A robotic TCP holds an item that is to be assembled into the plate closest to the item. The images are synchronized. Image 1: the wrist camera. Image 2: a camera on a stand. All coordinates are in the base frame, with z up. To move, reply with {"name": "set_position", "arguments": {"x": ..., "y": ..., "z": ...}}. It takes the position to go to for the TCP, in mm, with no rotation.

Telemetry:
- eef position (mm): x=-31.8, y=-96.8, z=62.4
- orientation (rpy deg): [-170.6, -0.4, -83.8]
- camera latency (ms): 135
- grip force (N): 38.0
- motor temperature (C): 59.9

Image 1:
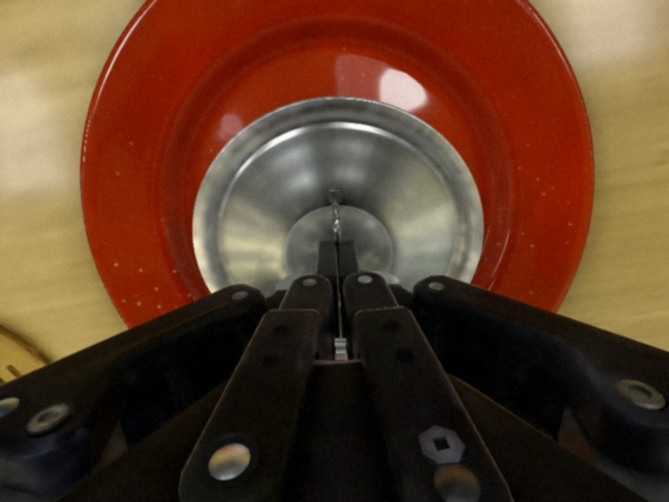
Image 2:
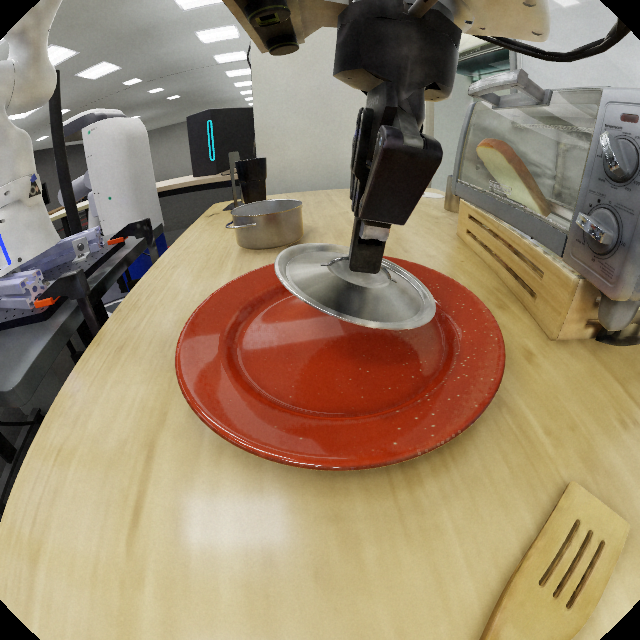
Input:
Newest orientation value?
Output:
[-170.6, -0.4, -83.8]
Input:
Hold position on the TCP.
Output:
{"name": "set_position", "arguments": {"x": -31.8, "y": -96.8, "z": 62.4}}
